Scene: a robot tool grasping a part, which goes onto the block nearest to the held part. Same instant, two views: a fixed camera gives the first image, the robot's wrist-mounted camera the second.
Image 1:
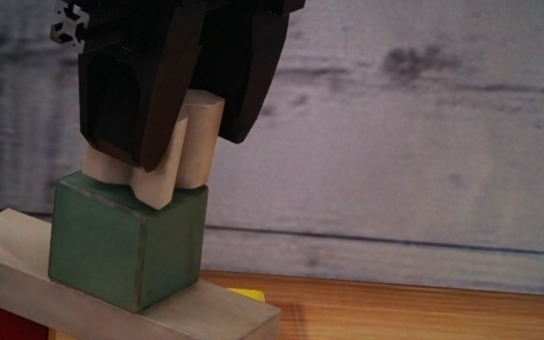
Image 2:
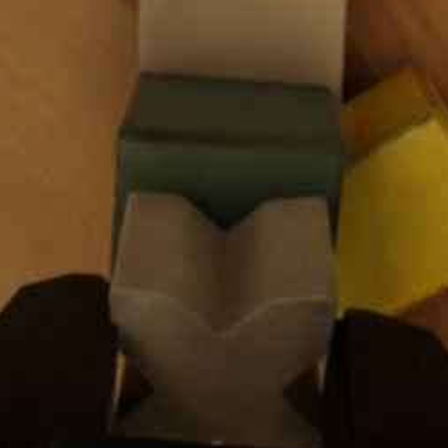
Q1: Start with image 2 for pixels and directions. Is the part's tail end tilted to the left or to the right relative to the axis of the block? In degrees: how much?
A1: Left, 1°
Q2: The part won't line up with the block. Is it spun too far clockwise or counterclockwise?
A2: It's spun 3° too far counterclockwise.
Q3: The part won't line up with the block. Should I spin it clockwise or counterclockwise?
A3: Spin it 3° clockwise.
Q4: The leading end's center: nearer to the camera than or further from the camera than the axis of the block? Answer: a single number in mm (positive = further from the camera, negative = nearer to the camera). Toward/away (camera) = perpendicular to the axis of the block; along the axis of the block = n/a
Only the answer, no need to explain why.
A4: 3.5
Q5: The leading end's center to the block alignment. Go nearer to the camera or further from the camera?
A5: Nearer
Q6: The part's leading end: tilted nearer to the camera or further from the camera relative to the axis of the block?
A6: Nearer
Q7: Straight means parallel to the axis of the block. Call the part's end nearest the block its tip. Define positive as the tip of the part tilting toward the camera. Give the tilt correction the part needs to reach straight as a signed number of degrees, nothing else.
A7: -6
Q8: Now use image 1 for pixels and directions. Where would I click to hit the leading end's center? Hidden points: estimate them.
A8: (145, 177)
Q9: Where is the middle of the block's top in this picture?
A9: (133, 181)
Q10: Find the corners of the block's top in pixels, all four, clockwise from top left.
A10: (53, 178), (121, 149), (211, 184), (145, 215)
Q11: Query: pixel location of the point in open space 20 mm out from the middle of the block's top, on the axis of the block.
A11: (140, 110)
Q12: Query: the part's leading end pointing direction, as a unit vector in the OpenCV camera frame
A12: [-0.20, 0.88, 0.44]
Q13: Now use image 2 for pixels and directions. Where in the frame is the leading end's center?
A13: (224, 279)
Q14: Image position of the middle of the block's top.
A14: (223, 248)
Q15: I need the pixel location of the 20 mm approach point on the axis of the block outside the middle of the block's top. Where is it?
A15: (221, 316)
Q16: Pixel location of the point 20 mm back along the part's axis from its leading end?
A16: (220, 368)
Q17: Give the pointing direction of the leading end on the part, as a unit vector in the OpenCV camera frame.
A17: [0.04, -0.44, 0.90]
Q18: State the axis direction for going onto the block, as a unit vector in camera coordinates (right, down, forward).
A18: [0.03, -0.35, 0.94]
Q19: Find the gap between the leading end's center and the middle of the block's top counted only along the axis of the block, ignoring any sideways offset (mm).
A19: 2.1 mm
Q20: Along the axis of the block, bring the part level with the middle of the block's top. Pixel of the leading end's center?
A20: (224, 273)
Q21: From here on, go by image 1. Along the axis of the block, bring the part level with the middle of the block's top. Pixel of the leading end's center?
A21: (144, 185)
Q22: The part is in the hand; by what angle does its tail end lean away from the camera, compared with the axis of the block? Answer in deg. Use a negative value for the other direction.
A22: -4
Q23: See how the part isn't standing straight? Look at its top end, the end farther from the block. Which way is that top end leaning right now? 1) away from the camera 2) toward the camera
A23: 2
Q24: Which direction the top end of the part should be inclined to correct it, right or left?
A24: It should be inclined to the left.
